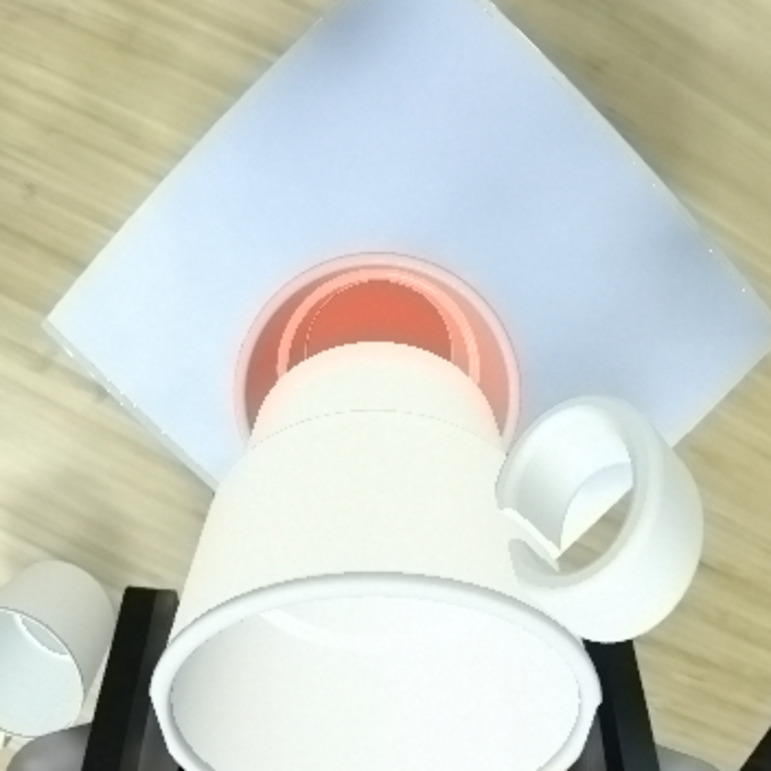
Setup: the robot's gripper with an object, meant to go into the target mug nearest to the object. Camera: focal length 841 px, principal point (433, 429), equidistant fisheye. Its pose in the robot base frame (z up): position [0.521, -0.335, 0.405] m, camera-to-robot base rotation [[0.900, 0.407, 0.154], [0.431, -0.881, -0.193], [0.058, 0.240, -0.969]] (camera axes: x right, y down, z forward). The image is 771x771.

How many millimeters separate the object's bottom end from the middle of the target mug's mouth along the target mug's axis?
Unclear when looking along the axis: roughly 5 to 24 mm. A look from the side would help.
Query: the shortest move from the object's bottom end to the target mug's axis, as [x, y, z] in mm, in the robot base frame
[-1.8, 4.3, 0.0]
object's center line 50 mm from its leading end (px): (375, 644)
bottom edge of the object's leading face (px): (378, 529)
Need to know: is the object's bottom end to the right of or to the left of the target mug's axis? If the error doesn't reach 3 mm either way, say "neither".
neither
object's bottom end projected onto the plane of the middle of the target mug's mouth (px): (376, 420)
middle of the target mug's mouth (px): (377, 398)
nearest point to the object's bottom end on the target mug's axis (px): (376, 418)
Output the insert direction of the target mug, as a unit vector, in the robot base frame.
[0.00, 0.00, -1.00]
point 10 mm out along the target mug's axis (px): (376, 408)
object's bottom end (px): (375, 441)
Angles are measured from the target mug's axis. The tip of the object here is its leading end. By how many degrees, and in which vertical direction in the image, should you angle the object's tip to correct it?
23° down
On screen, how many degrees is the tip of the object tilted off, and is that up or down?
23°, up
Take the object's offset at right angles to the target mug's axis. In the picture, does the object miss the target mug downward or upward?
It misses downward in the picture.
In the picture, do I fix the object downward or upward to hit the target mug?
Fix it upward in the picture.
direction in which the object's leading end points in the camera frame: [-0.05, -0.60, 0.80]
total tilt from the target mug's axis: 23°
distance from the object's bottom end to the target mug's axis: 4.7 mm
